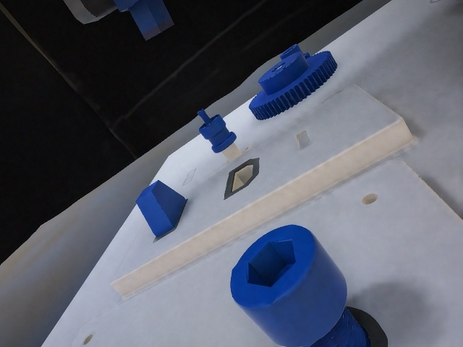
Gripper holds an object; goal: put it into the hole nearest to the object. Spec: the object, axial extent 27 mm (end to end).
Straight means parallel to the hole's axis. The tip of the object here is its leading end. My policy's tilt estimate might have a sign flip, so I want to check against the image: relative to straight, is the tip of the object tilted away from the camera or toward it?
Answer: The tip is tilted away from the camera.
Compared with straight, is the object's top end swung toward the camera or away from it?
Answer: The top end is swung toward the camera.
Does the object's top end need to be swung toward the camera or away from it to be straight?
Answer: The top end needs to be swung away from the camera.
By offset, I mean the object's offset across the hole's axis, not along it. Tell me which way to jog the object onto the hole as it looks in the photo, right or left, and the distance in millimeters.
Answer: Left, 8 millimeters
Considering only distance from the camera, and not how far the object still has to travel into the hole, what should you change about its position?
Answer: Move it closer to the camera
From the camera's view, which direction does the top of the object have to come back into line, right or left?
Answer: Left
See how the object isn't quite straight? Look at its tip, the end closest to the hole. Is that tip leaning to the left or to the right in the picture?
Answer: Left
